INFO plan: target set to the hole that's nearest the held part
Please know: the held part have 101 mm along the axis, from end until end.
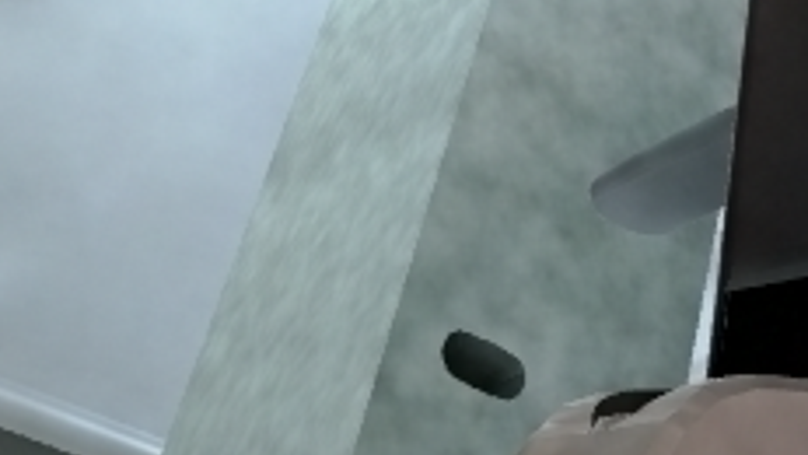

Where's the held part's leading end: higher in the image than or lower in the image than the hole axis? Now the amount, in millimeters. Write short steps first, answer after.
Leading end at [619, 211], hole at [484, 366]
Gap along the axis ≈ 22.4 mm
Pushed straight in, it lands at [455, 300]
Its miss has a component of 71.2 px toward the top of the picture
Scale that way ≈ 12.81 px/mm
Offset = 71.2 / 12.81 = 5.6 mm
So: higher, 5.6 mm
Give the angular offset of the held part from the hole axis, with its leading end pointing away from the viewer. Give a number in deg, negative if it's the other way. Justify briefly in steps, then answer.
If it were straight, the held part would be seen about 41° from end-on
It's seen about 31° from end-on
Its tail end leans 41 - 31 = 10° toward the viewer, so its leading end points away from the viewer
So: 10
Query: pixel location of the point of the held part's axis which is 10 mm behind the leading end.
[686, 177]
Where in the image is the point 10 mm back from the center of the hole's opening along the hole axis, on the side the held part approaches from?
[554, 331]
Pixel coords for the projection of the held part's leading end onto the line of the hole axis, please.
[651, 283]
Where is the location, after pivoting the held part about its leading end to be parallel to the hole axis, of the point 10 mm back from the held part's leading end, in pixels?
[703, 166]
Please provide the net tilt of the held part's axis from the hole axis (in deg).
10°
